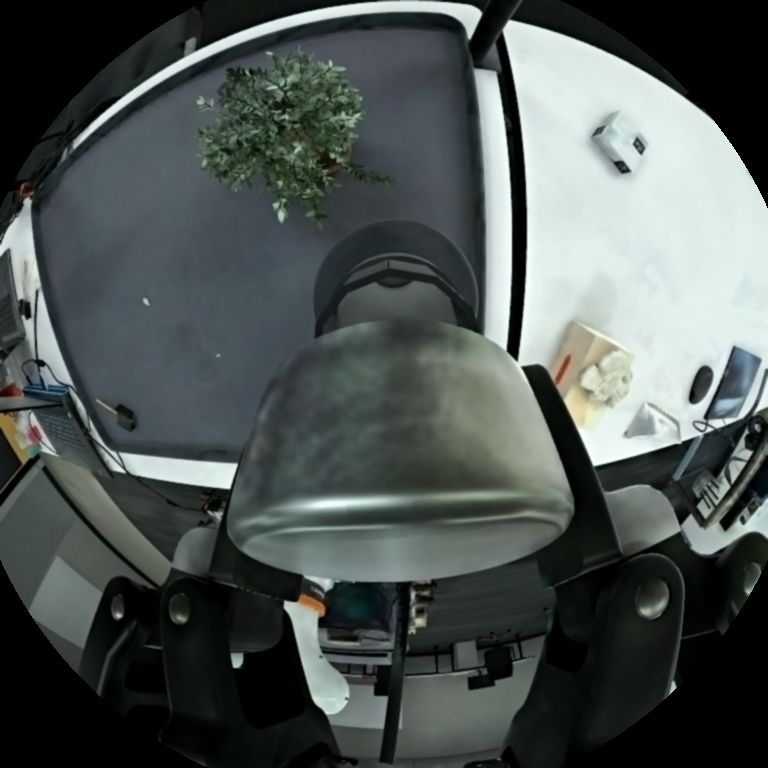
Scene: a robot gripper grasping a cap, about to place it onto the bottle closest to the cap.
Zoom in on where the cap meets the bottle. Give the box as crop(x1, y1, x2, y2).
crop(170, 240, 610, 680)
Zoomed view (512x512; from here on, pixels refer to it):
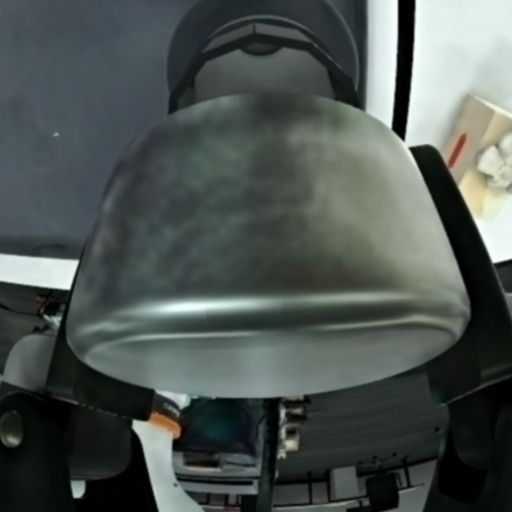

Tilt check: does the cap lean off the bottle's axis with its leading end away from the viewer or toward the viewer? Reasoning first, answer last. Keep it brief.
If it were straight, the cap would be seen about 40° from end-on
It's seen about 56° from end-on
Its tail end leans 56 - 40 = 16° away from the viewer, so its leading end points toward the viewer
Answer: Toward

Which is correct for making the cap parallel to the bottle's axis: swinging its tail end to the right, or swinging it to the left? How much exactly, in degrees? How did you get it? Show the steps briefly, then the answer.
Leading end at [264, 226]
20 mm back along its center line: [270, 351]
If it were straight, that would be at [266, 334]
The difference has a component of 3.8 px to the right
At about 8.22 px/mm, that's 3.8 / 8.22 = 0.5 mm
Its tail end leans asin(0.5 / 20) = 1° that way, so its leading end points to the left
Answer: Left, 1 degree

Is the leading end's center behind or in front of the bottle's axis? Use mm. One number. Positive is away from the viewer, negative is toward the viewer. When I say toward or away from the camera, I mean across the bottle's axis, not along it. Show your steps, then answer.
Leading end at [264, 226], bottle at [264, 135]
Gap along the axis ≈ 25.2 mm
Pushed straight on, it lands at [262, 153]
Its miss has a component of 17.4 px away from the viewer
Scale that way ≈ 4.12 px/mm
Offset = 17.4 / 4.12 = 4.2 mm
Answer: 4.2

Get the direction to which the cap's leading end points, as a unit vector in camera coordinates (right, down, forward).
[-0.02, -0.71, 0.70]
